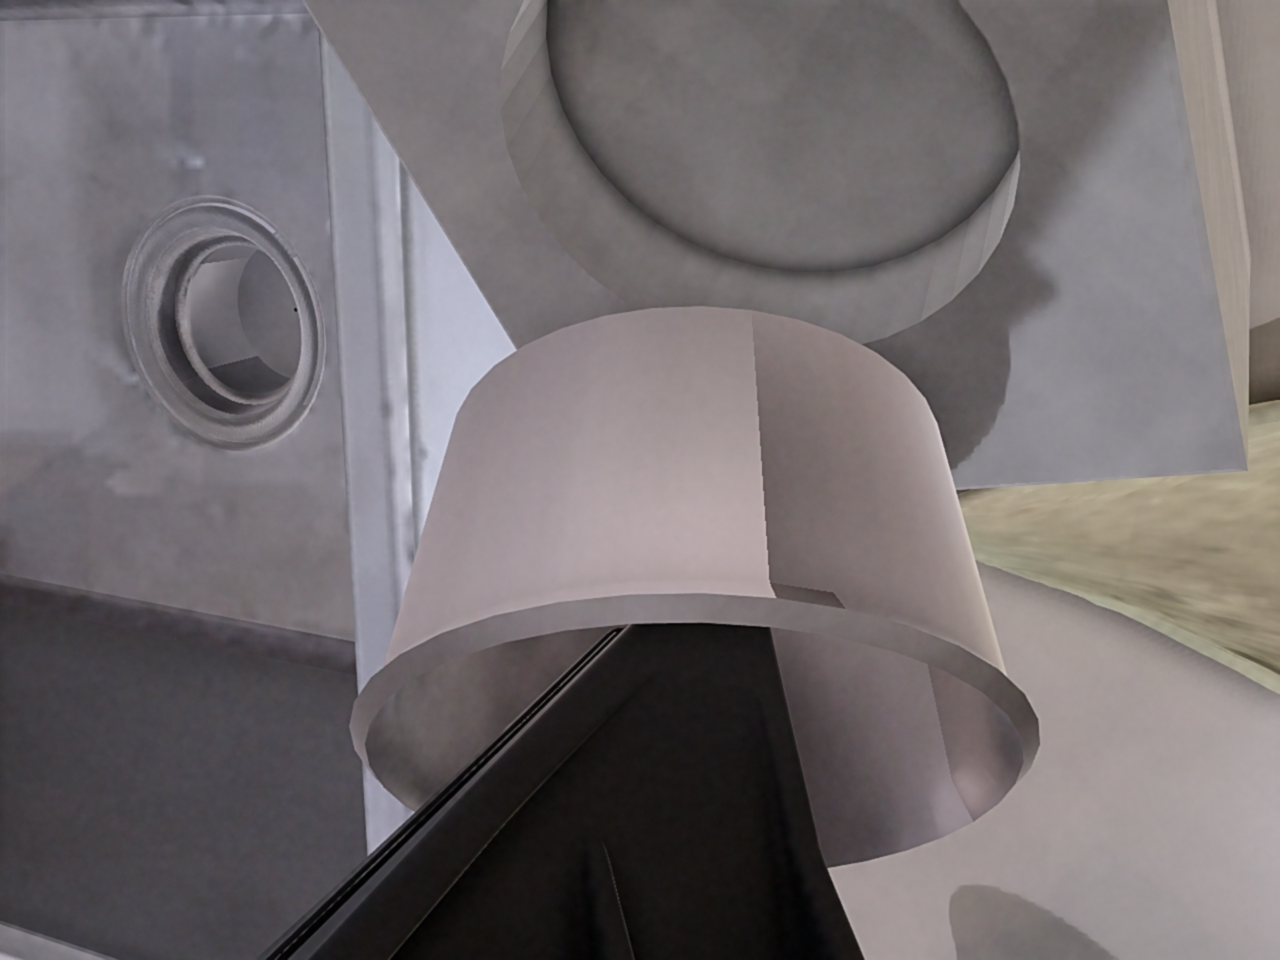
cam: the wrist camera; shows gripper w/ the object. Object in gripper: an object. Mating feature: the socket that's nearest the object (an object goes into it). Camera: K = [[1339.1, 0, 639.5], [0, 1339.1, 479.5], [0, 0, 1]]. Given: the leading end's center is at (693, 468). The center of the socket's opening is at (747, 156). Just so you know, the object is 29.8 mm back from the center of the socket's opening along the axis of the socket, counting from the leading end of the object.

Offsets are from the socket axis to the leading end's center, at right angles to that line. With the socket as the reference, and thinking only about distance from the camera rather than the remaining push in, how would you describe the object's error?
Further from the camera than the target
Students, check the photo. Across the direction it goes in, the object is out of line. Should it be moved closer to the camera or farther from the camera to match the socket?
Closer
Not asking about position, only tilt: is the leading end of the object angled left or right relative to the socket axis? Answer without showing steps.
Left
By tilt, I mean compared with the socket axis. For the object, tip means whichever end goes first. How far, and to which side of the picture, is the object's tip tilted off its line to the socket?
16° to the left
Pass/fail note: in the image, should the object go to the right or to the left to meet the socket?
To the left
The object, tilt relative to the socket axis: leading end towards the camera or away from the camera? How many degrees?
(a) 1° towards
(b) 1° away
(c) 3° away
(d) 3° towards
d
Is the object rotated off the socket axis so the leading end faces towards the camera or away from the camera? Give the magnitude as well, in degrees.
3° towards
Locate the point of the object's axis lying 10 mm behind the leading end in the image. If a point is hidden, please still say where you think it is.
(693, 542)
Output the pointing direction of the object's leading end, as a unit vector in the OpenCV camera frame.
[0.03, -0.83, 0.56]
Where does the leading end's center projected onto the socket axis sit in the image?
(679, 324)
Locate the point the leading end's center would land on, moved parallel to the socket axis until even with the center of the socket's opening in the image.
(754, 300)
